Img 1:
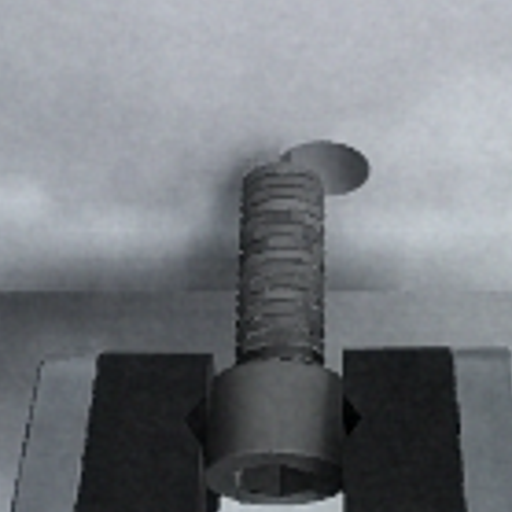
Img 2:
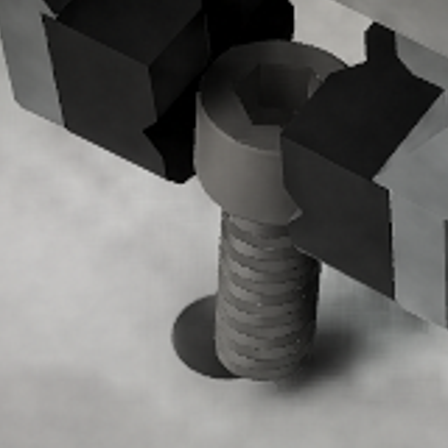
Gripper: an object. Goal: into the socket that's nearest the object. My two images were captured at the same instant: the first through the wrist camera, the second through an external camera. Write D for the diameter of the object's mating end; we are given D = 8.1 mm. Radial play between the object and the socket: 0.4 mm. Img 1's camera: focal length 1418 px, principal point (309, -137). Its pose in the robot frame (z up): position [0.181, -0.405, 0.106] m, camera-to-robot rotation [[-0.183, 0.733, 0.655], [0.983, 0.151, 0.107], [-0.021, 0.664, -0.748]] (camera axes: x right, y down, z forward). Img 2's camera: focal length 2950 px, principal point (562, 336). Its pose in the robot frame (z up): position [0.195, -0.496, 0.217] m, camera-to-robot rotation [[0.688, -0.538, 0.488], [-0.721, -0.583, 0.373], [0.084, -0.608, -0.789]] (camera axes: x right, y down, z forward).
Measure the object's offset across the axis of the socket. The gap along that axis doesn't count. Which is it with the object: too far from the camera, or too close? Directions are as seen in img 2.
Too close to the camera, 2.5 mm.
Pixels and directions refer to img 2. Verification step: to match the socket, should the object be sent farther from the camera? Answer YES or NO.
YES
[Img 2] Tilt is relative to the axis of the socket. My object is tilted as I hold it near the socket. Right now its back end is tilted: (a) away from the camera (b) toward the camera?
a
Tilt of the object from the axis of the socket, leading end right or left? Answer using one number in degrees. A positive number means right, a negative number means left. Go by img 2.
-3
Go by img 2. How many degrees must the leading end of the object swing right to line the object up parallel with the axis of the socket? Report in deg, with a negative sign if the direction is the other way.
3
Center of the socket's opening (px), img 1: (323, 170)
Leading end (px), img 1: (283, 184)
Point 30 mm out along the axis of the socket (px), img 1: (318, 467)
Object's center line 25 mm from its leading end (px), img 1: (277, 441)
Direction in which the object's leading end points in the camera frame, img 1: [0.01, -0.73, 0.68]
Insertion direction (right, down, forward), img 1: [0.02, -0.66, 0.75]
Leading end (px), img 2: (263, 344)
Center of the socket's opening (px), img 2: (228, 334)
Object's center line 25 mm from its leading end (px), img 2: (280, 125)
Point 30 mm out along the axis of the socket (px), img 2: (225, 93)
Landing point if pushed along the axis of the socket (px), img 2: (263, 358)
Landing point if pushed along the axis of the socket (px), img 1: (284, 168)
